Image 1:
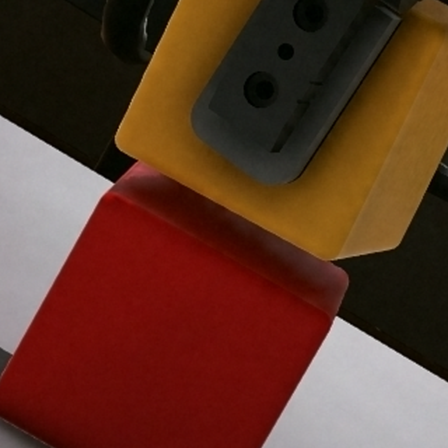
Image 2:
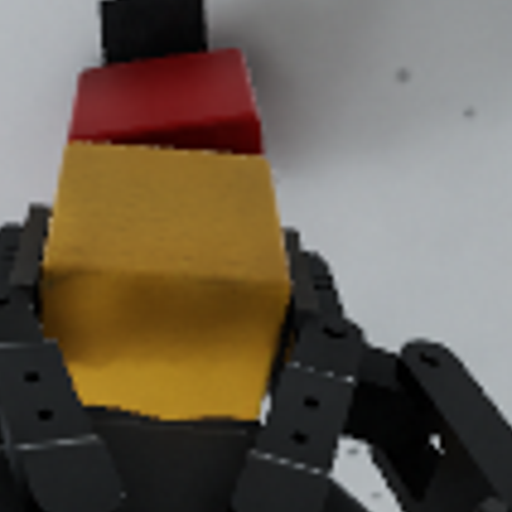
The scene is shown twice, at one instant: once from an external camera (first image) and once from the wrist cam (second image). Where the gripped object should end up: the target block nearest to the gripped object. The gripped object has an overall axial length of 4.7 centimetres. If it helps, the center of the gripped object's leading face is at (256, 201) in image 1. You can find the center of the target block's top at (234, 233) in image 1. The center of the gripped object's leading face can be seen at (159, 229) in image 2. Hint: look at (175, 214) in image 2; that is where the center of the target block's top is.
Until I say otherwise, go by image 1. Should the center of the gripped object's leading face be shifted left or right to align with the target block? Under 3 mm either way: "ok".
ok
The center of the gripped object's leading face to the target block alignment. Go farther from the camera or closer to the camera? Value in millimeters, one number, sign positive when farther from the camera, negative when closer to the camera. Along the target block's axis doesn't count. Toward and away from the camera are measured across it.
-3.9
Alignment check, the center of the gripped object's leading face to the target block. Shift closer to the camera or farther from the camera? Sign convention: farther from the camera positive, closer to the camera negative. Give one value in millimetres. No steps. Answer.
-3.9
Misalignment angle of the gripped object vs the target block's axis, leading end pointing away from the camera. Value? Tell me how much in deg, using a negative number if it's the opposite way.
-1.3
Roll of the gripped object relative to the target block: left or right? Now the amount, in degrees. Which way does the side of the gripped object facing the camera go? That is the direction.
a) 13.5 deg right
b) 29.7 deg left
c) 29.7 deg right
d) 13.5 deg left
d
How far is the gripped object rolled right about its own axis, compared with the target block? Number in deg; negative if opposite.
-13.5
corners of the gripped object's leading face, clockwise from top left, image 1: (108, 146), (191, 143), (395, 253), (329, 266)
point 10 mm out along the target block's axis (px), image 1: (261, 187)
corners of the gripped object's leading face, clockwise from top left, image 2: (64, 137), (270, 154), (241, 309), (60, 296)
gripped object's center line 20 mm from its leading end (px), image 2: (158, 281)
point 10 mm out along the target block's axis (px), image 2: (176, 236)
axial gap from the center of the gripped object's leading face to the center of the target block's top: 6.5 mm
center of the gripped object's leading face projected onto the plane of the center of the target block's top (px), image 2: (159, 215)
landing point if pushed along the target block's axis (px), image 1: (239, 230)
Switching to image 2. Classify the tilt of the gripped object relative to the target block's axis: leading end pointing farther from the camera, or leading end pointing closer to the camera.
closer
